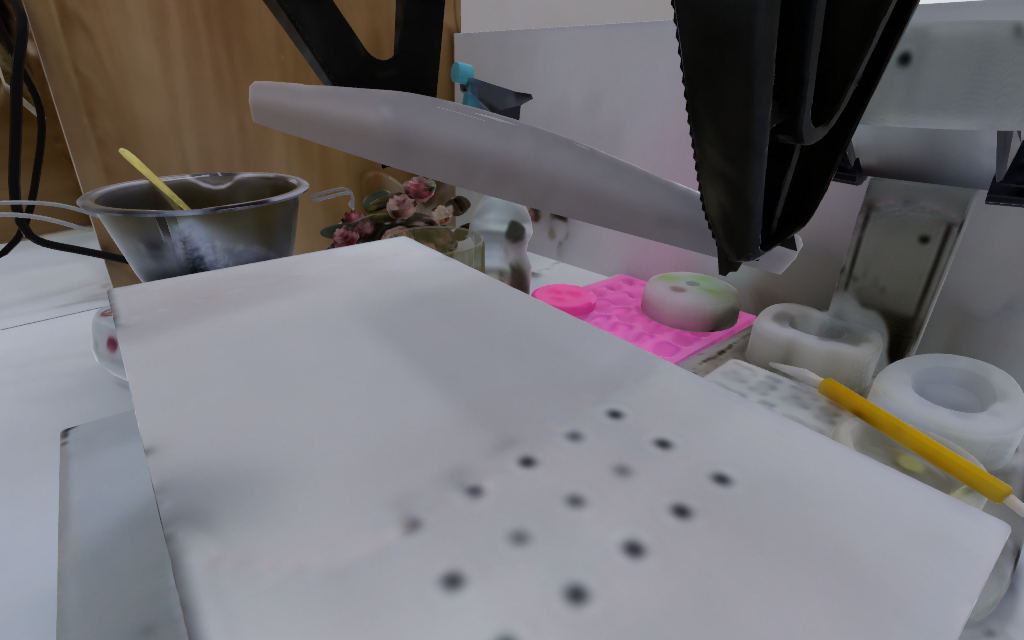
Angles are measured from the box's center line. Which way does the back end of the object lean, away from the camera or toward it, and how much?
Away from the camera, 9 degrees.

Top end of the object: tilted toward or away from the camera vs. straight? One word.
away

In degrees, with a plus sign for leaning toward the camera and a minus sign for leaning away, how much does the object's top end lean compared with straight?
-9°

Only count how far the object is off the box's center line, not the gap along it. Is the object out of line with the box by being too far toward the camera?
No

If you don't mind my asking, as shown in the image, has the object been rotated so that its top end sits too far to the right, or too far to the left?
Its top end sits 16° too far to the right.

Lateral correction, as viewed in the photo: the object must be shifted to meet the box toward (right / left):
Left

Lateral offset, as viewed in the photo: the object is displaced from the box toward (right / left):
Right

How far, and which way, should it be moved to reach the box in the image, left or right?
19.6 mm left
